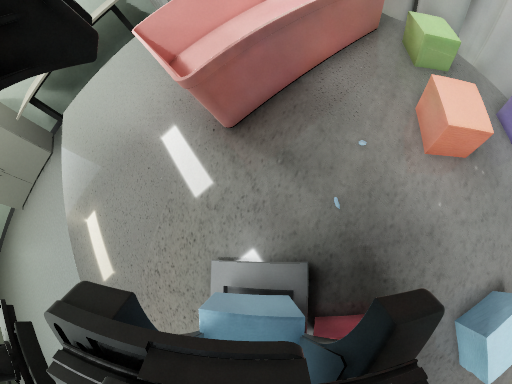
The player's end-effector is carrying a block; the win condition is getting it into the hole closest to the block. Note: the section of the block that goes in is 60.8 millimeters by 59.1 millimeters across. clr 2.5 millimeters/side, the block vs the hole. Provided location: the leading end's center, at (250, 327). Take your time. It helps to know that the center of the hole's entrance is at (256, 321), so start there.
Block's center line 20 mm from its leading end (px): (250, 335)
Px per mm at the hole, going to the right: 1.1
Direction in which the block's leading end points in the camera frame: [-0.01, 0.27, 0.96]
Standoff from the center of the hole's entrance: 19.3 mm
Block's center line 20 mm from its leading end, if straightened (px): (242, 334)
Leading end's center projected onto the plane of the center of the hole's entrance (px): (256, 321)

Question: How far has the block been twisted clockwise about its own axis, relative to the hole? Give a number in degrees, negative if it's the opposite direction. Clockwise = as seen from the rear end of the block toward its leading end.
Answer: 1

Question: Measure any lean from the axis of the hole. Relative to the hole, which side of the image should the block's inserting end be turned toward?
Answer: Right
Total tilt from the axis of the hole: 16 degrees
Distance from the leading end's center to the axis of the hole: 0.6 mm
